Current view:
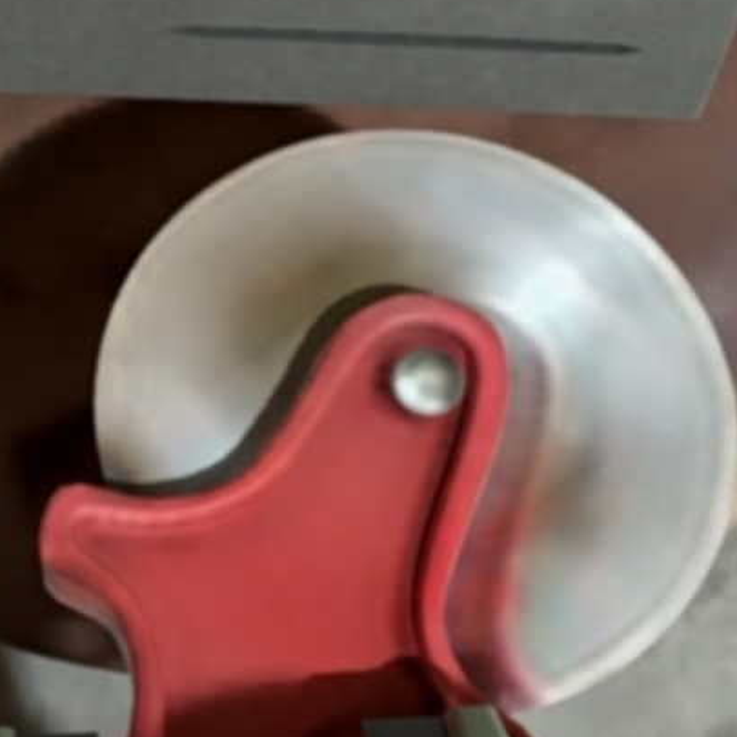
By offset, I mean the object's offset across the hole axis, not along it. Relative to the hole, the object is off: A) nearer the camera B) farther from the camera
B

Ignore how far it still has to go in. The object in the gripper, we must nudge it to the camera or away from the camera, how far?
To the camera, 1.1 mm.

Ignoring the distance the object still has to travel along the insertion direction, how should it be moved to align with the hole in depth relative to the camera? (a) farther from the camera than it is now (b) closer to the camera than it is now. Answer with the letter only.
b
